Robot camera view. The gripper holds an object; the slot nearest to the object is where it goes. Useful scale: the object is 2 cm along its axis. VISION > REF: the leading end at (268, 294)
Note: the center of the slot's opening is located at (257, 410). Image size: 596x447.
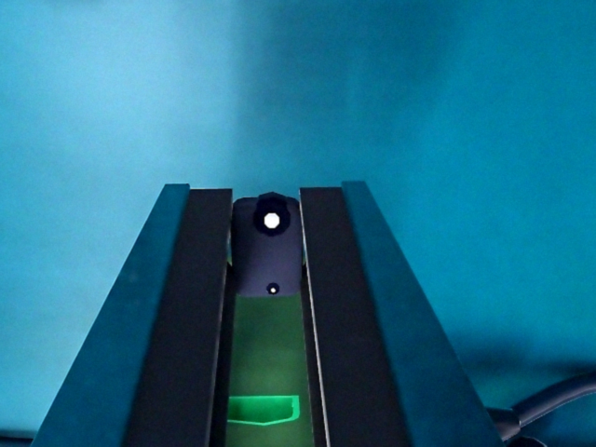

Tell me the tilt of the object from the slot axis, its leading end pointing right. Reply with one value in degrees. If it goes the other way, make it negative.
+1
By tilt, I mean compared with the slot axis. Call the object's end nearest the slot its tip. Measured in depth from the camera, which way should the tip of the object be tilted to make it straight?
Away from the camera
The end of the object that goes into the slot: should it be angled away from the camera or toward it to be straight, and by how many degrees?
Away from the camera, 13°
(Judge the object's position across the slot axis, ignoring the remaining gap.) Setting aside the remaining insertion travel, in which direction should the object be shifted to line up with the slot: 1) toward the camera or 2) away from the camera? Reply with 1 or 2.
1
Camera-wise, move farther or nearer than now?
Nearer
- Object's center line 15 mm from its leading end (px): (266, 219)
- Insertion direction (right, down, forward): [-0.03, 0.83, 0.56]
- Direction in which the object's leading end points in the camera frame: [0.00, 0.93, 0.36]
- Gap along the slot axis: 30.4 mm
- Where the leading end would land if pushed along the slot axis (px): (267, 402)
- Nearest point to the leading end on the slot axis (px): (257, 301)
